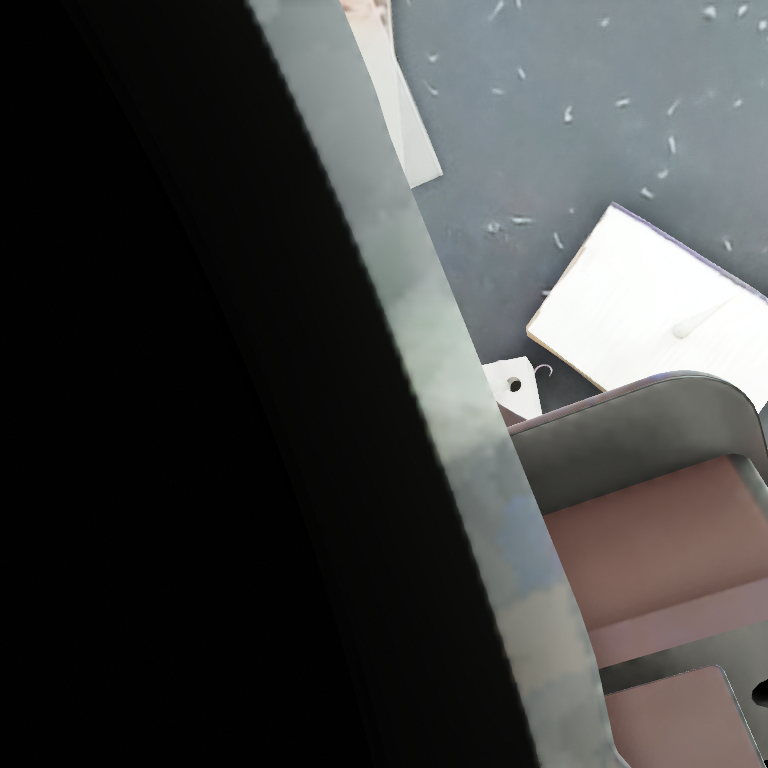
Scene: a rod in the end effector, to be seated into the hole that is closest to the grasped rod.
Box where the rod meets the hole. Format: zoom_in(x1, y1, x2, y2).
zoom_in(450, 340, 550, 440)
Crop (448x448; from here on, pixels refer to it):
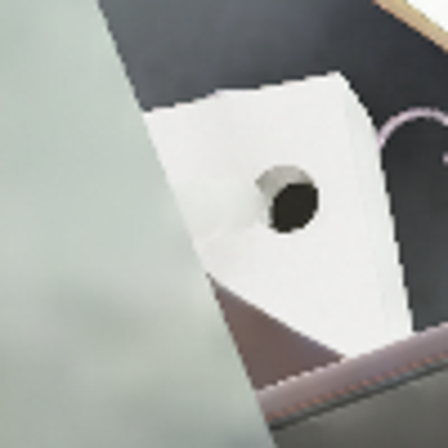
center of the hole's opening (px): (284, 198)
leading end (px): (237, 204)
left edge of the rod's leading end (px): (210, 205)
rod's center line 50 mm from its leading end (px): (191, 215)
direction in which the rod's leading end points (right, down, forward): [0.21, -0.02, 0.98]
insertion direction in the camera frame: [0.24, 0.09, 0.97]
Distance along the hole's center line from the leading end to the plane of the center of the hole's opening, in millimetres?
Hard to tell from nearly end-on: probably 0 to 9 mm. A side view would help.
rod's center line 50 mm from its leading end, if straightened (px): (171, 152)
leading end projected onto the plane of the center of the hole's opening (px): (237, 205)
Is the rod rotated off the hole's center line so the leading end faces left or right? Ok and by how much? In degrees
left, 2 deg
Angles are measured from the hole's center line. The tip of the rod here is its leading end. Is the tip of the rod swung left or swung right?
It's swung left.
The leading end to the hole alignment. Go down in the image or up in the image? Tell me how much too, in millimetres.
up, 0.5 mm
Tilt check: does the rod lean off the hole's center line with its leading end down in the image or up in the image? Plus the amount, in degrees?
up, 6 deg
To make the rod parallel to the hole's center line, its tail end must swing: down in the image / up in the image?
up
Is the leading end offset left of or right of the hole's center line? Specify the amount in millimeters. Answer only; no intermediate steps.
left, 4.4 mm
